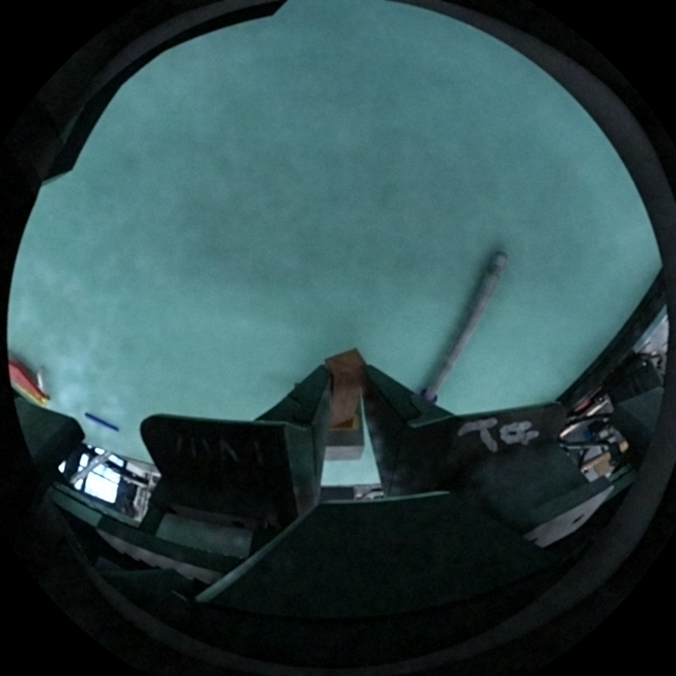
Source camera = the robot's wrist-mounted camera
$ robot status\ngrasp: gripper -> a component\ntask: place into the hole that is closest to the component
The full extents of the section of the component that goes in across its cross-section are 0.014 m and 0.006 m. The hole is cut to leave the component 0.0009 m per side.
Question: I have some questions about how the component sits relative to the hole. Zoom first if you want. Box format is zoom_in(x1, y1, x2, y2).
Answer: zoom_in(290, 350, 390, 450)
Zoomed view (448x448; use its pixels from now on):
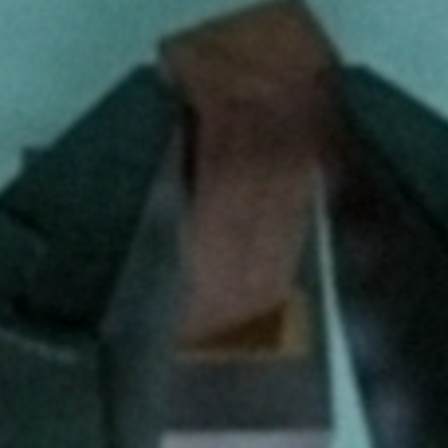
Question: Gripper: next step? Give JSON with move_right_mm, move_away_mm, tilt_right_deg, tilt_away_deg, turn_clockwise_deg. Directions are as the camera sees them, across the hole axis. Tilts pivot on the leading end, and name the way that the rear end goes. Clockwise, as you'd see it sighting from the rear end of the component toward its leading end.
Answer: {"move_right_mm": 0.0, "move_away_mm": 0.4, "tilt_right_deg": 0, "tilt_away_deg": 0, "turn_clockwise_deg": 24}
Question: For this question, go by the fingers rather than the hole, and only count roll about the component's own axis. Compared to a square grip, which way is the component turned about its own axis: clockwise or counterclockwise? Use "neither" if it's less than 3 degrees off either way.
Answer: counterclockwise
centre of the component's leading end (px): (231, 312)
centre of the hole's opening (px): (230, 323)
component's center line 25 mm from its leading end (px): (238, 213)
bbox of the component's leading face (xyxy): [173, 278, 288, 346]
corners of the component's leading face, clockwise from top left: (173, 321), (275, 278), (288, 302), (185, 346)
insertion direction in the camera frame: [-0.02, 0.67, 0.74]
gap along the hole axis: 4.3 mm
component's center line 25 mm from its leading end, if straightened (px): (238, 214)
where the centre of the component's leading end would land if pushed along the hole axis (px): (230, 326)
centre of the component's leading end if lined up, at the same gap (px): (231, 309)
